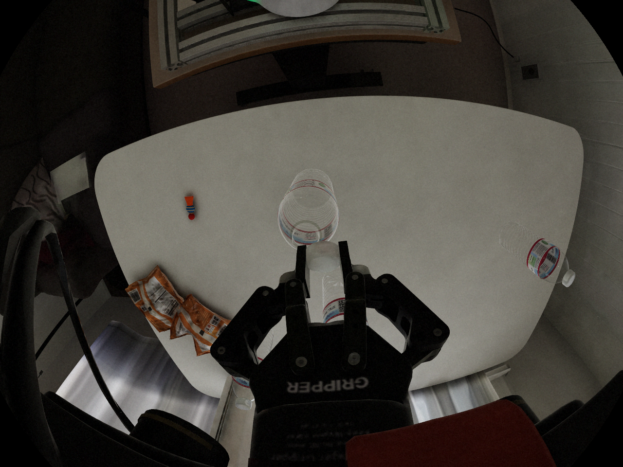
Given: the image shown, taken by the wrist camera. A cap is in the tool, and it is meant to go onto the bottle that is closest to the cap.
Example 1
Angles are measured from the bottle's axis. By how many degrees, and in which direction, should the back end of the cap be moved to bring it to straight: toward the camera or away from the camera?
26°, toward the camera

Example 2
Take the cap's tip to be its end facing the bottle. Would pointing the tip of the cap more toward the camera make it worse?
Yes

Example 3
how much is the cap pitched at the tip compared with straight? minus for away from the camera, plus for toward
+26°

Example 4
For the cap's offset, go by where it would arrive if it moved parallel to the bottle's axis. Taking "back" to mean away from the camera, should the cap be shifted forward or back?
forward

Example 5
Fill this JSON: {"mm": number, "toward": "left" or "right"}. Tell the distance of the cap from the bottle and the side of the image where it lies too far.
{"mm": 14.0, "toward": "right"}

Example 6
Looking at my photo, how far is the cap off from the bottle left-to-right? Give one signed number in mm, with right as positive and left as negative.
+14.0 mm

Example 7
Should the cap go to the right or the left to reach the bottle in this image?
The left
